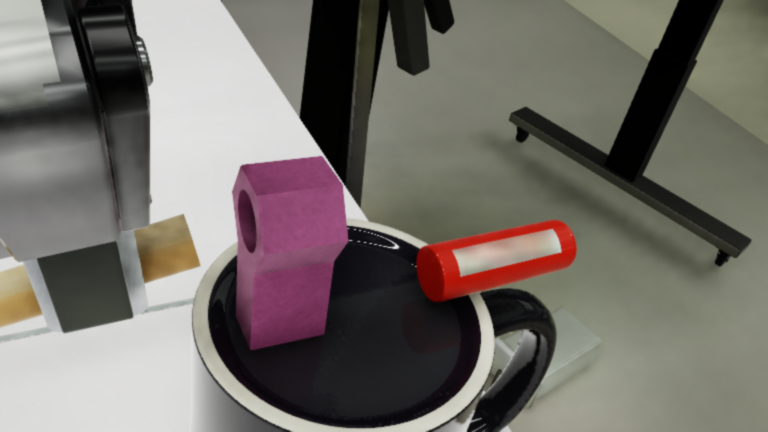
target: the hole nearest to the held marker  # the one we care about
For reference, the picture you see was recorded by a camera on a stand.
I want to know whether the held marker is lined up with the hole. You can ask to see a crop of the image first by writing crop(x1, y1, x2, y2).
crop(0, 60, 350, 410)
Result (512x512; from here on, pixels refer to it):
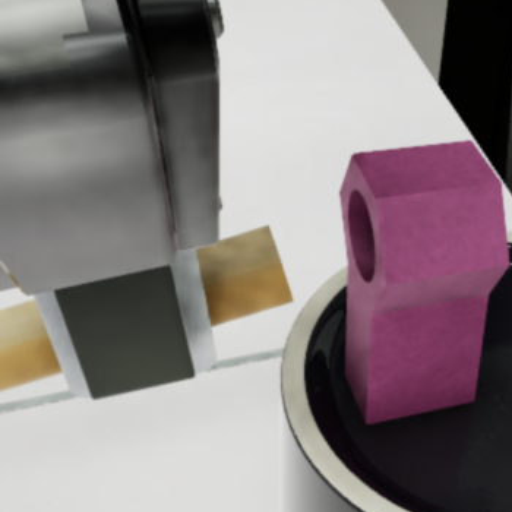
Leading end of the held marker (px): [281, 263]
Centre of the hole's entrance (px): [361, 236]
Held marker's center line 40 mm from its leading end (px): [20, 345]
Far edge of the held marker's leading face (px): [279, 262]
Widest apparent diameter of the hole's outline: 94 px
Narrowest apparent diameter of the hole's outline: 23 px
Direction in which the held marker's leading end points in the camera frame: [0.91, -0.30, 0.27]
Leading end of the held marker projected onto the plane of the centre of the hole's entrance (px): [350, 252]
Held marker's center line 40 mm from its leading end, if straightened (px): [4, 304]
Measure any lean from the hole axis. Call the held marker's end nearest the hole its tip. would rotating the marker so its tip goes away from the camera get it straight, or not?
yes
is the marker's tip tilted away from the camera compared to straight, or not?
no
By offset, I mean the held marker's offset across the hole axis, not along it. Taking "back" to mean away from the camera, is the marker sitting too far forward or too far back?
too far back
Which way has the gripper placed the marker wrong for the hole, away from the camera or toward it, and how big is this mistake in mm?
Away from the camera, 8.7 mm.
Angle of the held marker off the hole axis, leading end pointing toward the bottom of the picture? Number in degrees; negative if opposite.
-9
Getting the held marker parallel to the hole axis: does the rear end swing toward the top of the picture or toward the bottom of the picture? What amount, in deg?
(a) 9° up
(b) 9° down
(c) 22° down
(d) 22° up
a
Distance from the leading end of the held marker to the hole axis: 9.1 mm
